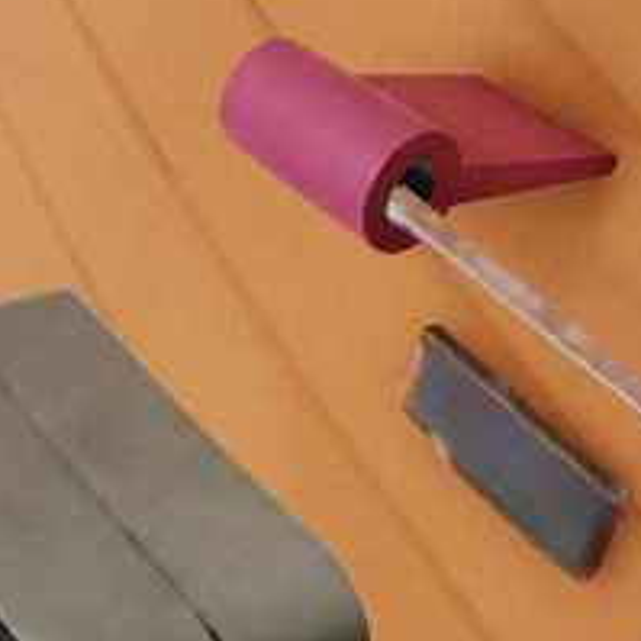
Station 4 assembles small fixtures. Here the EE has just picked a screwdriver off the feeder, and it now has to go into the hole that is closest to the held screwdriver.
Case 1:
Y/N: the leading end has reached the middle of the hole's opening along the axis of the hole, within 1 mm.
yes
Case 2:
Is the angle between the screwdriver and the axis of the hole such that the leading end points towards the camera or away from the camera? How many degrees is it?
towards, 3°
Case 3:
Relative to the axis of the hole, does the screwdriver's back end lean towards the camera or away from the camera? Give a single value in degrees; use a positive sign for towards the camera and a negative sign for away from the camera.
-3
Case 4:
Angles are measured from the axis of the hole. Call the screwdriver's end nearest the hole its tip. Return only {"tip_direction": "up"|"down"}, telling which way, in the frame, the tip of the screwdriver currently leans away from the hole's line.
{"tip_direction": "up"}
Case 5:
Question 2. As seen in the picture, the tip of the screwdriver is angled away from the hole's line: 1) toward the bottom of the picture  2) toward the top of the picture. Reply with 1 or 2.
2
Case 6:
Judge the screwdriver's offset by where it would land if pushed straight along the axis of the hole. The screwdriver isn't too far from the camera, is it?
No, it isn't.
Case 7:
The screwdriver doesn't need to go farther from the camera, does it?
Yes, it does.
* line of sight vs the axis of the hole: 53°
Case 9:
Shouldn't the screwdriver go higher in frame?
Yes
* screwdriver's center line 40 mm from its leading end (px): (575, 344)
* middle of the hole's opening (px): (413, 193)
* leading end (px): (393, 198)
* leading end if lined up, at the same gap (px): (416, 195)
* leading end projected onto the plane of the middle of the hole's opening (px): (390, 196)
